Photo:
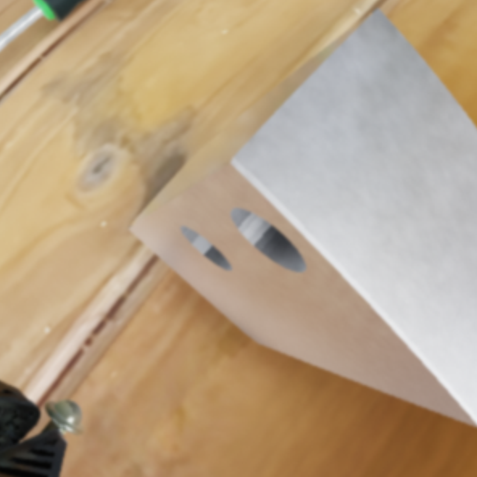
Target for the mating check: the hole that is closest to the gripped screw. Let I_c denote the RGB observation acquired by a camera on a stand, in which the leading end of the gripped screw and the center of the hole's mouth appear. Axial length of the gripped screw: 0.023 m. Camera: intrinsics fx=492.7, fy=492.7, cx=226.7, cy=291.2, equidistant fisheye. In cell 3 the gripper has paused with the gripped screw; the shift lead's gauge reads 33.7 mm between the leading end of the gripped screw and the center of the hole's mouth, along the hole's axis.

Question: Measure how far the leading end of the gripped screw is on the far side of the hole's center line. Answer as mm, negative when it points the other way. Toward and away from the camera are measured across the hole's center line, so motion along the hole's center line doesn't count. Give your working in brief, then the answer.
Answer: Leading end at [76, 403], hole at [205, 248]
Gap along the axis ≈ 33.7 mm
Pushed straight in, it lands at [202, 251]
Its miss has a component of 4.6 px to the far side
Scale that way ≈ 1.19 px/mm
Offset = 4.6 / 1.19 = 3.9 mm
Answer: 3.9
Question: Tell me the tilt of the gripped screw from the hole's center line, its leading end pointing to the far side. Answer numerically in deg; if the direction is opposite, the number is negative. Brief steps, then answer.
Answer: Leading end at [76, 403]
10 mm back along its center line: [42, 446]
If it were straight, that would be at [41, 446]
The difference has a component of 0.4 px to the far side
At about 1.75 px/mm, that's 0.4 / 1.75 = 0.2 mm
Its rear end leans asin(0.2 / 10) = 1° that way, so its leading end points to the near side
Answer: -1
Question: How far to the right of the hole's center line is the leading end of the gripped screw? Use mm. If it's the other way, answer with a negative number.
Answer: -0.1
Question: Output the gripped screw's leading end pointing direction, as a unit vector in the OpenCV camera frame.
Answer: [0.62, -0.77, 0.14]
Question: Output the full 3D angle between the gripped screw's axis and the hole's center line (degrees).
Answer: 1
